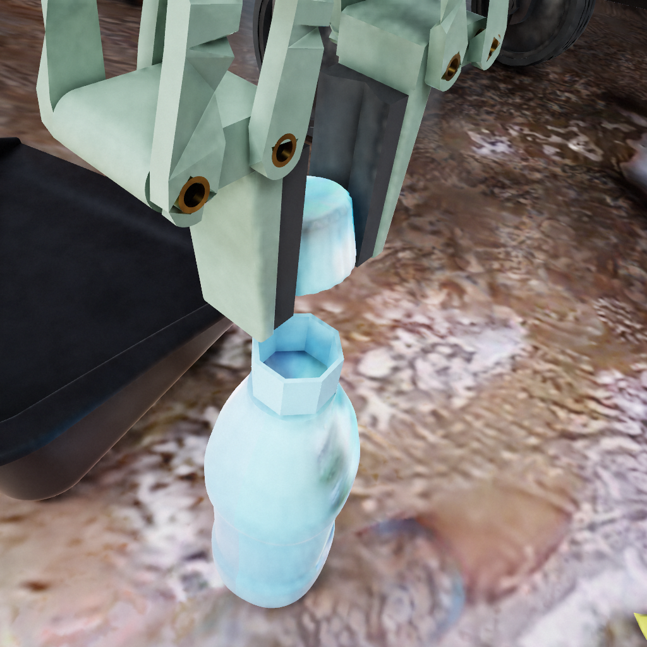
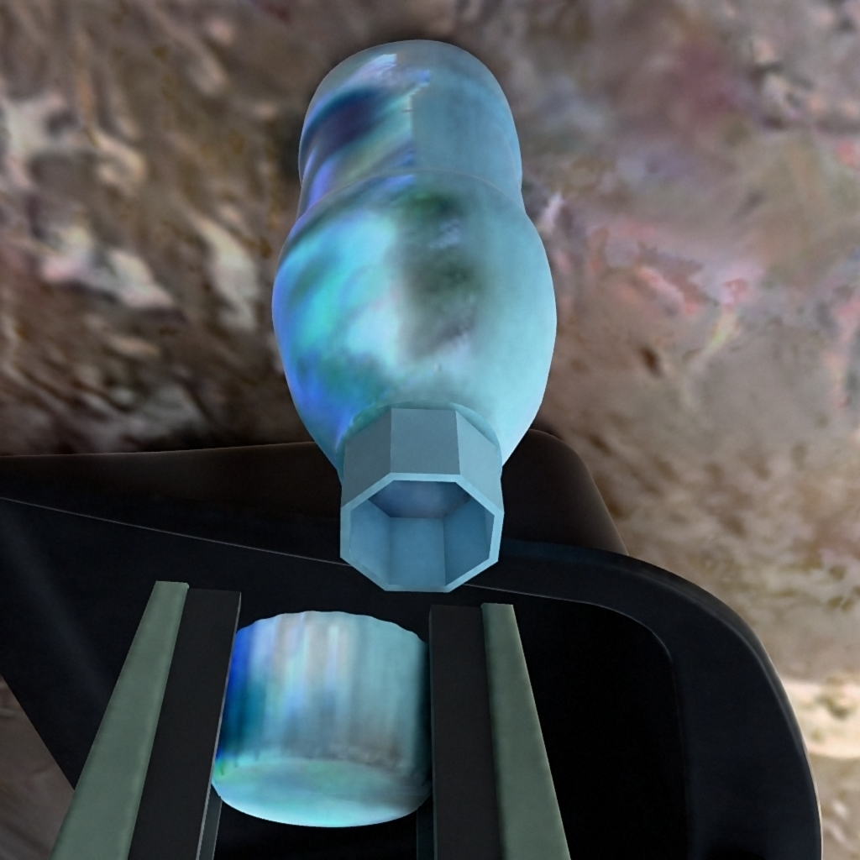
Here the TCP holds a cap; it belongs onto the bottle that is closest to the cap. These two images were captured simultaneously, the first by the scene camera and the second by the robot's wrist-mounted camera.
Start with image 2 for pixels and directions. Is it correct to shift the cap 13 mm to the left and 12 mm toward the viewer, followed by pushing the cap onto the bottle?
Not yet. That move goes the wrong way. Swing the cap's back end 15° toward the viewer, pivoting on its leading end. Shift the cap 13 mm to the right and 12 mm toward the viewer. Then slide it straight on.
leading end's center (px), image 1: (299, 263)
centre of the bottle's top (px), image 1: (298, 346)
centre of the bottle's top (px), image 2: (420, 535)
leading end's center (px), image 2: (330, 660)
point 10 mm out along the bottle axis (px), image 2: (421, 582)
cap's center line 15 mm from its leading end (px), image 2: (323, 760)
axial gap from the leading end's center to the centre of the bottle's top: 15 mm
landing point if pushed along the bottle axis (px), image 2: (336, 586)
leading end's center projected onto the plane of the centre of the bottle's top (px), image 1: (295, 301)

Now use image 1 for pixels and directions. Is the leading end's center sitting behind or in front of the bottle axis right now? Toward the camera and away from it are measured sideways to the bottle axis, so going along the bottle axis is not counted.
behind

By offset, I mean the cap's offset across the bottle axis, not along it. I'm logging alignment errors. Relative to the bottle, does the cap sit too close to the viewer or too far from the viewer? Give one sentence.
It sits too far from the viewer.

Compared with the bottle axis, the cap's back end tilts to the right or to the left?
left

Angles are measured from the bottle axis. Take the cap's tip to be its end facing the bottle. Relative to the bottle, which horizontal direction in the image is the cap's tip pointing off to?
Right
